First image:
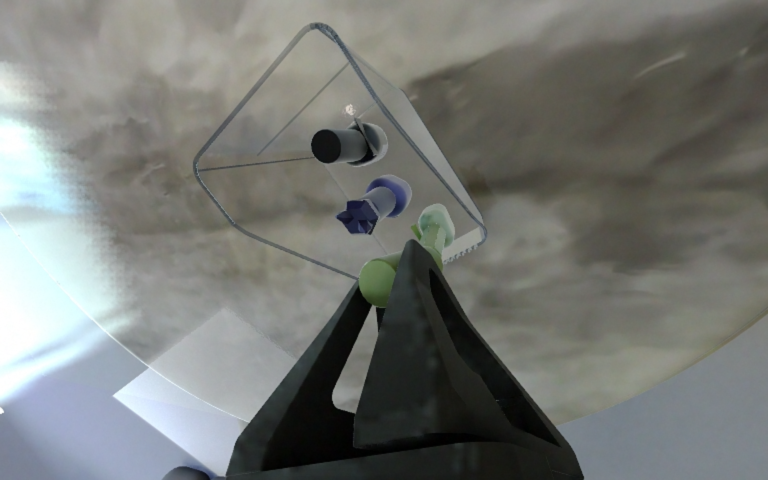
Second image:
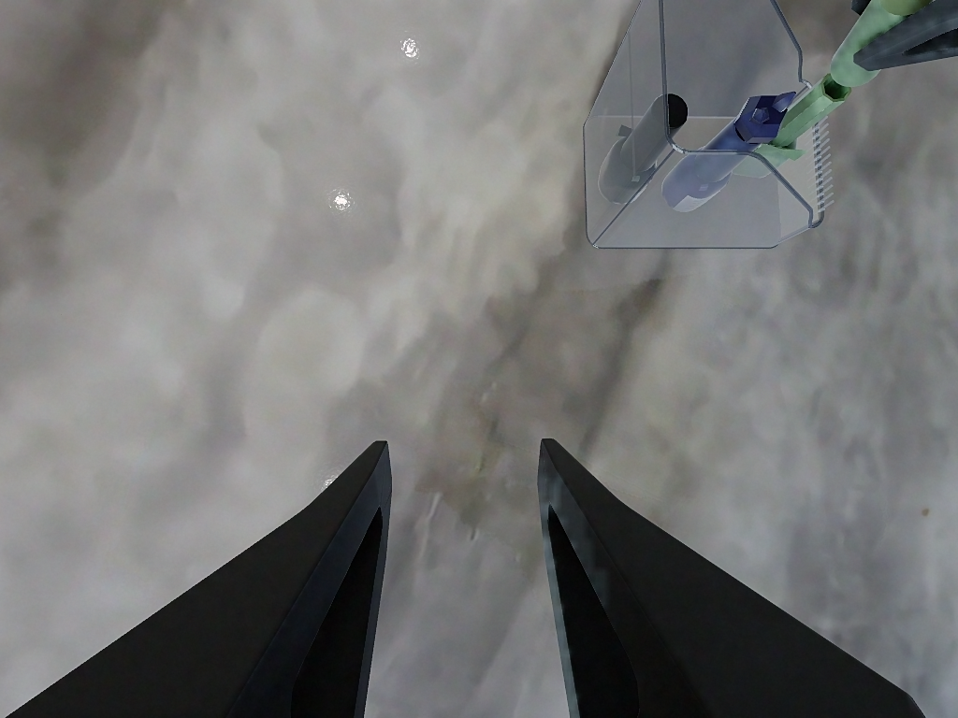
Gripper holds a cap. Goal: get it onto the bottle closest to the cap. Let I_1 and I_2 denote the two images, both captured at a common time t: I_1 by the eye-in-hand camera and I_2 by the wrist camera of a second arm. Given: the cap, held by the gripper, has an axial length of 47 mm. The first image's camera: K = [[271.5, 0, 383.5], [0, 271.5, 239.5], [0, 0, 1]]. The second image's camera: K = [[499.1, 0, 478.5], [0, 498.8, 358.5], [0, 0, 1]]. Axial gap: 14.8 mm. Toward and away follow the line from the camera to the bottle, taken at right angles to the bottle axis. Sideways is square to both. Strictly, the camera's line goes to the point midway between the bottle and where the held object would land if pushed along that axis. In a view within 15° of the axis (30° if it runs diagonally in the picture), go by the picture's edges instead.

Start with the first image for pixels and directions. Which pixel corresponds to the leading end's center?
(423, 265)
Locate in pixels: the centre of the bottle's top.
(427, 258)
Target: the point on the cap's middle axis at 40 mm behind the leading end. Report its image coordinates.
(387, 280)
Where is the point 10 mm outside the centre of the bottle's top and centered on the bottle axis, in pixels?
(425, 265)
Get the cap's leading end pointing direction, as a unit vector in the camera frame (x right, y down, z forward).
[0.48, -0.06, 0.87]
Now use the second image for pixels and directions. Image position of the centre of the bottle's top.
(836, 87)
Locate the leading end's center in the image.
(855, 64)
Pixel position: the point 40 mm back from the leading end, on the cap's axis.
(897, 5)
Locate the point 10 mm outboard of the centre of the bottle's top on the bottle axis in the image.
(852, 73)
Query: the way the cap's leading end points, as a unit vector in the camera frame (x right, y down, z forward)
[0.31, 0.01, 0.95]
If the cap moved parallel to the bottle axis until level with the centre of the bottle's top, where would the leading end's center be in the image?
(831, 85)
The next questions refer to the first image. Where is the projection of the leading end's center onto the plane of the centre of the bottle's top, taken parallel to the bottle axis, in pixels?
(427, 254)
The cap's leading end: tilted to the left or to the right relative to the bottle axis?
Right
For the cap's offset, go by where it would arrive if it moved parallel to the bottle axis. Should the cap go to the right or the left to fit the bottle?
It should go to the right.
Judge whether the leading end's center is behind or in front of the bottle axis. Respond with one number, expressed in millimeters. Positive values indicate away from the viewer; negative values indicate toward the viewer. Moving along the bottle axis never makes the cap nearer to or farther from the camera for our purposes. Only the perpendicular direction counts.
-2.2
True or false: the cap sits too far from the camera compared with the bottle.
False
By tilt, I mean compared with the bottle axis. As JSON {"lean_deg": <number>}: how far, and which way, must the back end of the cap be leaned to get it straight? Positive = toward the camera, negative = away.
{"lean_deg": -11}
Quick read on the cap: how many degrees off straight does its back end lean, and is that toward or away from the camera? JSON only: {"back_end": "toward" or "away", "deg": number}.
{"back_end": "toward", "deg": 11}
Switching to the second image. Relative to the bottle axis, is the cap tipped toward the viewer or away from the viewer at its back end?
Toward
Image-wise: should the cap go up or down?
Down
